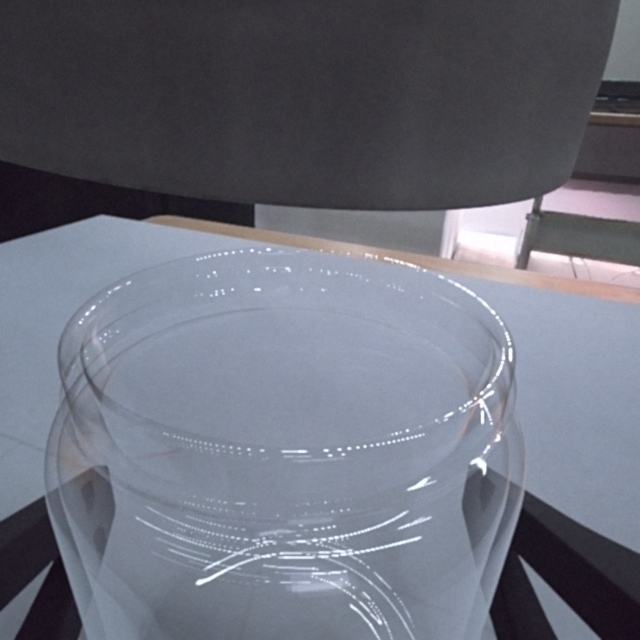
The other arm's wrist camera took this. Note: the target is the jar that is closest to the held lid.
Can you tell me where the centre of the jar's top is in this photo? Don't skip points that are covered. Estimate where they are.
[293, 309]
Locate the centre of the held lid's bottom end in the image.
[259, 101]
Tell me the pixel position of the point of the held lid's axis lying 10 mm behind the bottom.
[264, 19]
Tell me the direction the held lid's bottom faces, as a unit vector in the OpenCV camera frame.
[-0.14, 0.83, 0.53]
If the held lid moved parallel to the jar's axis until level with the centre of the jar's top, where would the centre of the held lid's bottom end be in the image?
[262, 309]
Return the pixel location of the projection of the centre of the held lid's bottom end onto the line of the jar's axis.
[297, 103]
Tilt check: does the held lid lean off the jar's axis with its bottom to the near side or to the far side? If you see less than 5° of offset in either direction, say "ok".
Far side
